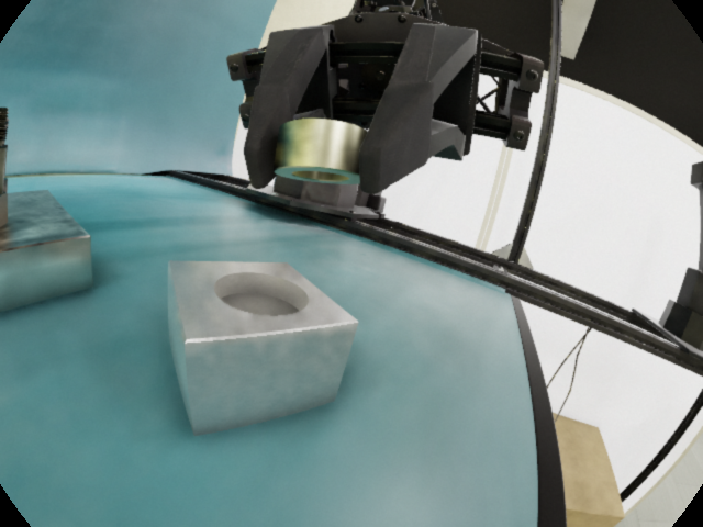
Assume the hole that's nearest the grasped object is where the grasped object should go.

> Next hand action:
Swing the grasped object's top 7° to the right and 9° toward the viewer, pivoting on its lower end. Shift the grasped object 0.96 cm to the left and 0.17 cm toward the viewer. Then push it straight in.
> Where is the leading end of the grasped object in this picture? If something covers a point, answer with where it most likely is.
(320, 176)
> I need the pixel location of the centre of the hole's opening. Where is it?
(261, 291)
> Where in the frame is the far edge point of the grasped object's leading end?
(317, 182)
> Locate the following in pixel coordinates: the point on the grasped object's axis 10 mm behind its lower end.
(325, 140)
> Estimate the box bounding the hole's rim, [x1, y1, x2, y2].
[213, 272, 308, 315]
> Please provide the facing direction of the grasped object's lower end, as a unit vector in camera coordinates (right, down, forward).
[-0.10, 0.98, 0.14]
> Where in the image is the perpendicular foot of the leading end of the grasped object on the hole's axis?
(284, 169)
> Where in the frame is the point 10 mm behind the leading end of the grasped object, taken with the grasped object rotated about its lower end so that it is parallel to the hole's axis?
(329, 140)
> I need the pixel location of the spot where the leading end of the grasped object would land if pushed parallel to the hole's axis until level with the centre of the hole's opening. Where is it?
(295, 294)
